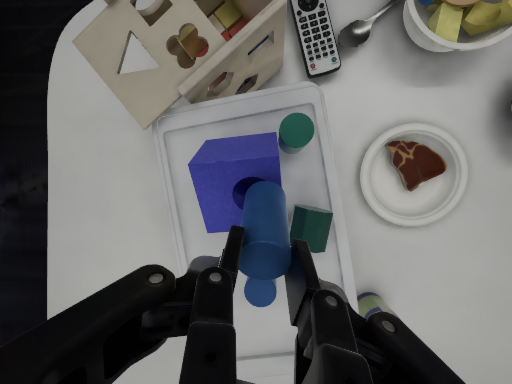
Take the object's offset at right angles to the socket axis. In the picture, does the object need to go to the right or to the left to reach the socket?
It needs to go to the left.
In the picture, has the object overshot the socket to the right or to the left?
It has overshot to the right.
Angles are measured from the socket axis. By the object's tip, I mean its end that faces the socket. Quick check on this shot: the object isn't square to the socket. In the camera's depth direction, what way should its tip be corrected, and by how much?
Away from the camera, 3°
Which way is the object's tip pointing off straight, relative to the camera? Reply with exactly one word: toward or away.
toward
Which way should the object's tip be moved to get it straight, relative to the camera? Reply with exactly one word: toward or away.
away
